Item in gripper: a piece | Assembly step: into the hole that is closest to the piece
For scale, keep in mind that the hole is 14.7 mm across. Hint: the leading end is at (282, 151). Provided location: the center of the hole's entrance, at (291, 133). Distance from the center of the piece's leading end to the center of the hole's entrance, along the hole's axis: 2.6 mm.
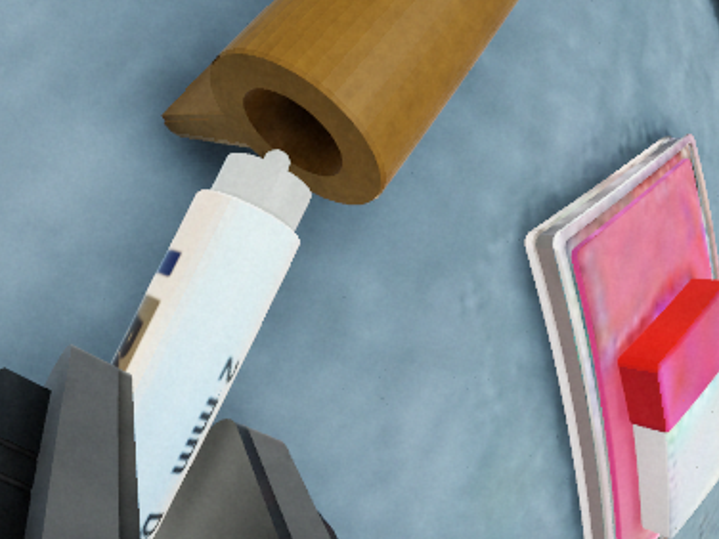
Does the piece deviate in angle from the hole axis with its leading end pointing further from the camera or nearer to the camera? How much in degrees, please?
3° nearer

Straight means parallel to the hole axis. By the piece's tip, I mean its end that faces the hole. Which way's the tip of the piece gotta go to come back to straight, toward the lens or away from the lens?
Away

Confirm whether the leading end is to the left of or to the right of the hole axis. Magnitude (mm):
1 mm right

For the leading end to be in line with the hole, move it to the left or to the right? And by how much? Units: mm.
1 mm left

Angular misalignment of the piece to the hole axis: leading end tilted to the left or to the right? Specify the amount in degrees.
13° left

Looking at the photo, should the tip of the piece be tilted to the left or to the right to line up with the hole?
To the right.
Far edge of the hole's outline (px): (276, 151)
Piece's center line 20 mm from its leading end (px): (206, 303)
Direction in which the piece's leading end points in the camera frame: [0.44, -0.89, 0.10]
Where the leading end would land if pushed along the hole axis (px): (294, 136)
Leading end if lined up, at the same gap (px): (278, 149)
